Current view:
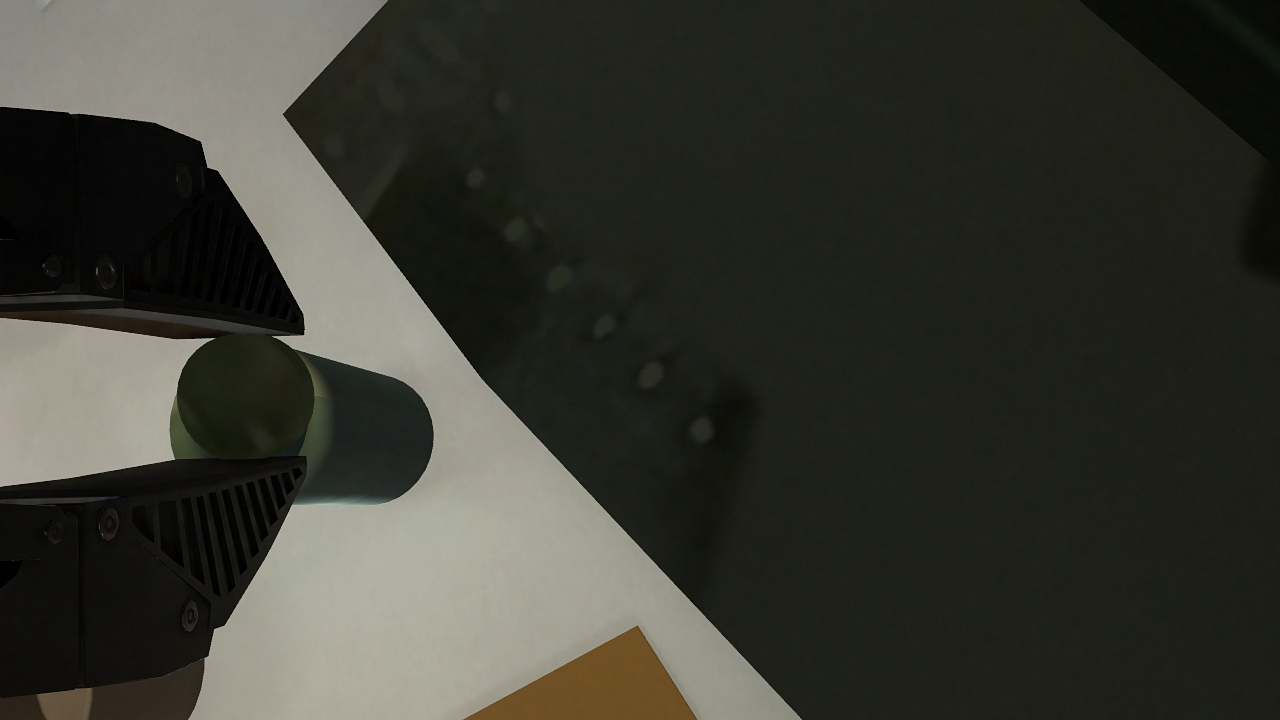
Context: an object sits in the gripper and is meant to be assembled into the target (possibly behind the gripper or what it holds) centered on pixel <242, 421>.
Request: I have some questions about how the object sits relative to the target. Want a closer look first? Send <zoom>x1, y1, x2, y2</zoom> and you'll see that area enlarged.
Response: <zoom>170, 180, 570, 580</zoom>
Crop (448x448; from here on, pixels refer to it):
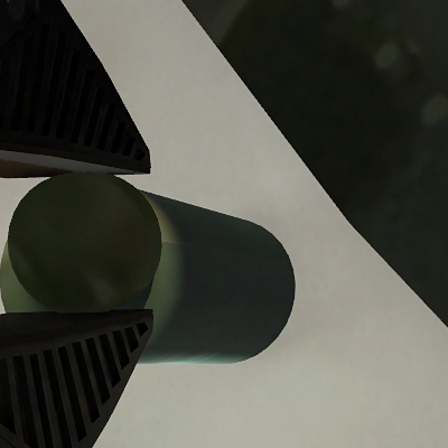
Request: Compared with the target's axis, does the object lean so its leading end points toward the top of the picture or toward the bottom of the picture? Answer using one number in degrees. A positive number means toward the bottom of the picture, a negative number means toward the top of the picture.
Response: -12
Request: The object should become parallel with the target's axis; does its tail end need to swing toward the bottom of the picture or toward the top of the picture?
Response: up
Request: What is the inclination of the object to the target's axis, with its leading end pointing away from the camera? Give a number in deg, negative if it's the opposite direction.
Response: 10
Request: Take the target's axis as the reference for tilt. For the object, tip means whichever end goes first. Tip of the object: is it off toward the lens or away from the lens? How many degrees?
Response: Away from the lens, 10°
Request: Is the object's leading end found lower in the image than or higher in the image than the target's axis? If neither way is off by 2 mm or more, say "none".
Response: higher
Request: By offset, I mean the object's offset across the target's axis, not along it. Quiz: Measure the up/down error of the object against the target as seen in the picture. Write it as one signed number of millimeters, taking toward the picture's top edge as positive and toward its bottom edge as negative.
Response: +5.9 mm
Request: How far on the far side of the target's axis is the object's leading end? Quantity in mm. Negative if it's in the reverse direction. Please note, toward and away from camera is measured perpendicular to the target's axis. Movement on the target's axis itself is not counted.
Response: -14.5
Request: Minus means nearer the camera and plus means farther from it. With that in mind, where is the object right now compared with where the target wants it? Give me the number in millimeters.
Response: -14.5 mm
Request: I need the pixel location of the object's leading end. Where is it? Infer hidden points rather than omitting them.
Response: [93, 240]
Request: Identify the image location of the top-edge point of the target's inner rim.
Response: [97, 190]
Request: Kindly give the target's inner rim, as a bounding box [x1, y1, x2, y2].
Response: [8, 190, 155, 351]
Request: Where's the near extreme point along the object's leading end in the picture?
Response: [162, 249]
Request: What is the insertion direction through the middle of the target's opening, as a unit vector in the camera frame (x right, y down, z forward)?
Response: [0.20, 0.14, 0.97]
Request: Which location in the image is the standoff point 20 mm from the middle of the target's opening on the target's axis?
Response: [17, 261]
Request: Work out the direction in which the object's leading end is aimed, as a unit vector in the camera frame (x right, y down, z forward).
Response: [0.05, -0.09, 1.00]
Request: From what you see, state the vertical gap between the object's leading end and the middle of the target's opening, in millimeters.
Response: 19.6 mm
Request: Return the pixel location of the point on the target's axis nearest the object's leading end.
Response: [18, 261]
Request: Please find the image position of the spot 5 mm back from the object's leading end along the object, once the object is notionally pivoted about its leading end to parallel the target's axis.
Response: [77, 237]
